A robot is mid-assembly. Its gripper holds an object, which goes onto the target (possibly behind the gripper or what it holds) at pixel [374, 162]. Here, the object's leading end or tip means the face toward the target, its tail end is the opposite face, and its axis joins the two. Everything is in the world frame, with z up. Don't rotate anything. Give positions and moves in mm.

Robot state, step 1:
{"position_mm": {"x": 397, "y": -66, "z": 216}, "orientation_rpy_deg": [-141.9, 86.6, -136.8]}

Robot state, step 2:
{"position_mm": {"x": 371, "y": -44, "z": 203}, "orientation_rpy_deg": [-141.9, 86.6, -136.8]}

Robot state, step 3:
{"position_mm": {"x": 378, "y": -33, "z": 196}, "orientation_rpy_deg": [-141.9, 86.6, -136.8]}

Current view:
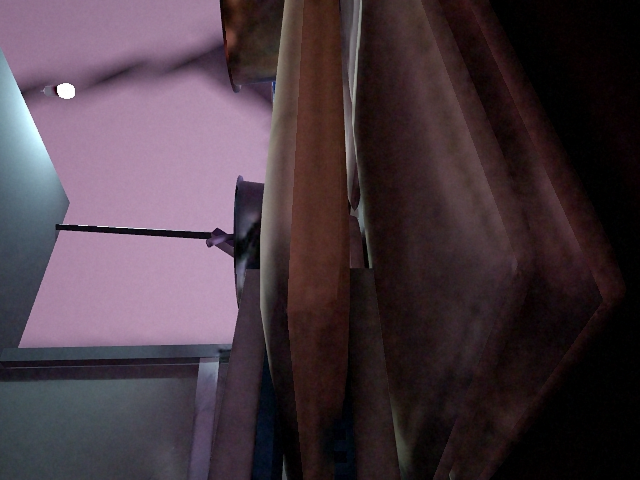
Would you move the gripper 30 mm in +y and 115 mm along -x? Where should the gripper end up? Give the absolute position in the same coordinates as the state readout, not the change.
{"x": 263, "y": -3, "z": 196}

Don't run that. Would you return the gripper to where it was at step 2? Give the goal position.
{"x": 371, "y": -44, "z": 203}
